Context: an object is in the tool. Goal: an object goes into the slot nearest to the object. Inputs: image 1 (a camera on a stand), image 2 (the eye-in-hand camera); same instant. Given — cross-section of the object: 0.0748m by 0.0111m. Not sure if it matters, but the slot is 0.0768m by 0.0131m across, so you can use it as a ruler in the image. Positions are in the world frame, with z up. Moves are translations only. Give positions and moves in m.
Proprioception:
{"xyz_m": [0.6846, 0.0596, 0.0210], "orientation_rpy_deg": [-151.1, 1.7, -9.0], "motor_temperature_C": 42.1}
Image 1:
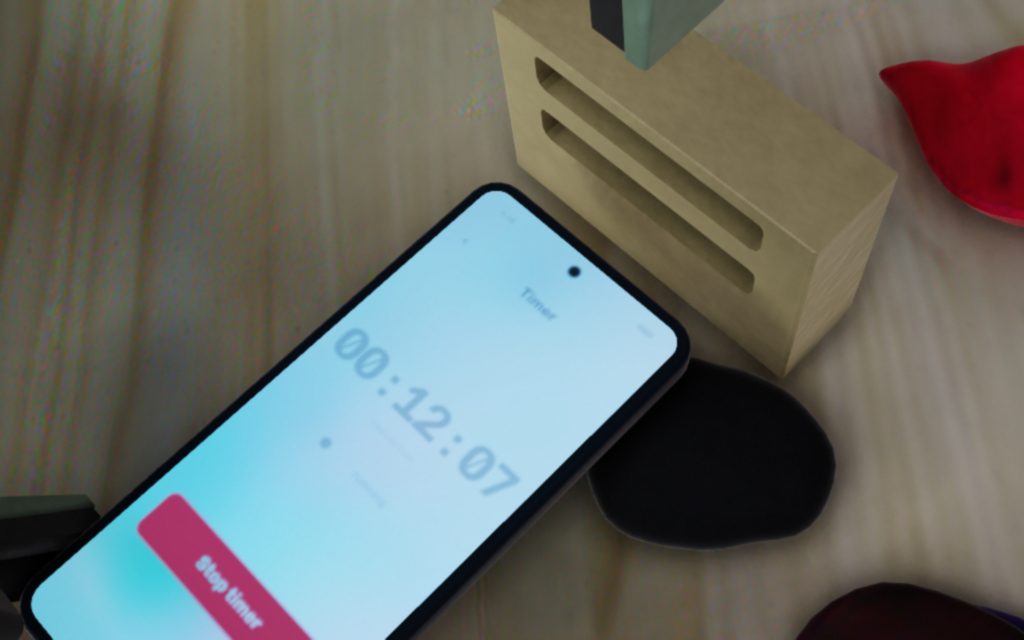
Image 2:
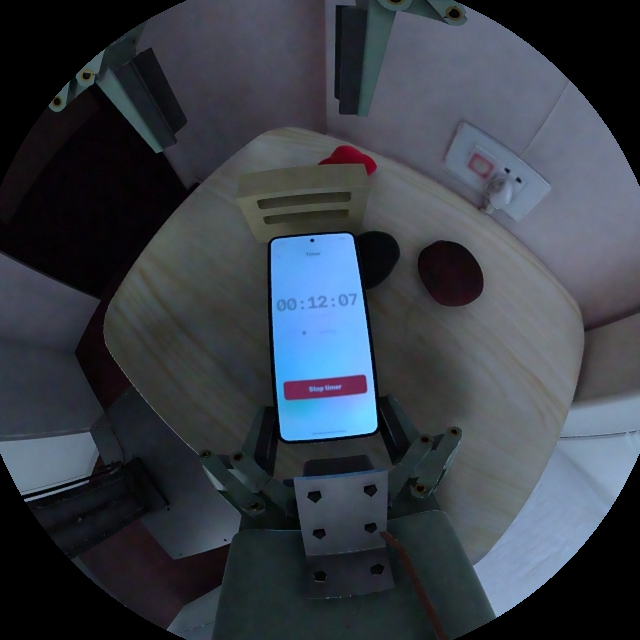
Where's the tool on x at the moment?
0.6846 m
